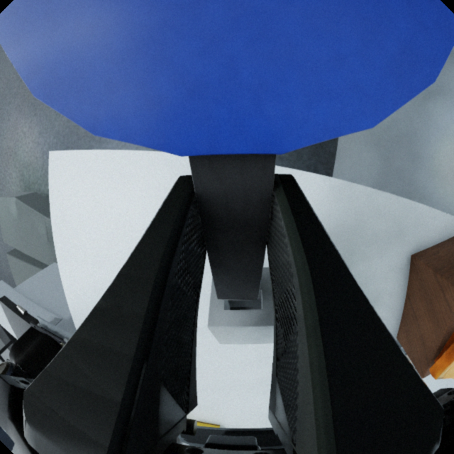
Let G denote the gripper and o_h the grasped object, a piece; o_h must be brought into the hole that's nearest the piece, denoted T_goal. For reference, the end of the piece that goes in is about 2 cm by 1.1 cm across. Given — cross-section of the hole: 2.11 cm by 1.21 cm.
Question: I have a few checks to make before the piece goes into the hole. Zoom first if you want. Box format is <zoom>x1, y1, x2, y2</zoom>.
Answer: <zoom>160, 160, 320, 320</zoom>
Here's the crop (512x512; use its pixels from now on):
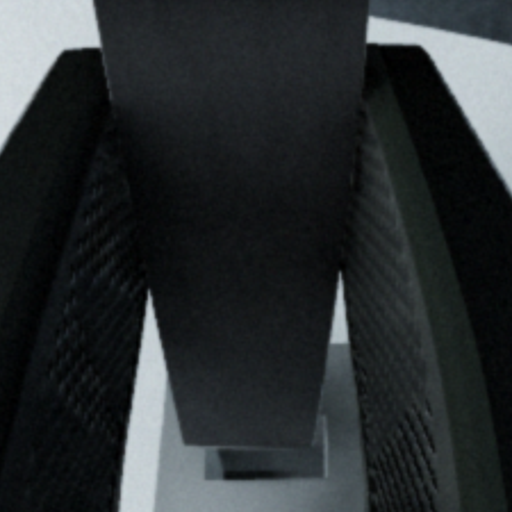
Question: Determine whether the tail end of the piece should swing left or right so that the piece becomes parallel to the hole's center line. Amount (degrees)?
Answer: 4° left
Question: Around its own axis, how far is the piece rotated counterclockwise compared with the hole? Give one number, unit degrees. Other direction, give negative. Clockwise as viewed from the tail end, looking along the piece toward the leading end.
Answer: 0
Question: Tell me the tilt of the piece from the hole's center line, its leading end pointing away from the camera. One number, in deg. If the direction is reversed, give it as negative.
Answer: 1
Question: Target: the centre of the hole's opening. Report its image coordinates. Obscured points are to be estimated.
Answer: (265, 447)
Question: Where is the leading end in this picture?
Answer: (249, 435)
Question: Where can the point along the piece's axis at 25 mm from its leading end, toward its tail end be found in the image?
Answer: (247, 359)
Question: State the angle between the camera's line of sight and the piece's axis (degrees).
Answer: 25
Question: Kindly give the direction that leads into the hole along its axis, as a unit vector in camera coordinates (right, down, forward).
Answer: [0.13, 0.69, 0.72]
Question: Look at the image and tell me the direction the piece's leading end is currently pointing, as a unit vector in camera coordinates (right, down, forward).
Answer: [0.06, 0.68, 0.73]
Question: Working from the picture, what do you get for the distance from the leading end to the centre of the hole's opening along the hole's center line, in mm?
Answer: 6
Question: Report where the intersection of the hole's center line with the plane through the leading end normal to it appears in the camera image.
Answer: (263, 433)
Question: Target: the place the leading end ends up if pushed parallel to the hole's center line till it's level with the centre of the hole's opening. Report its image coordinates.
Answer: (252, 450)
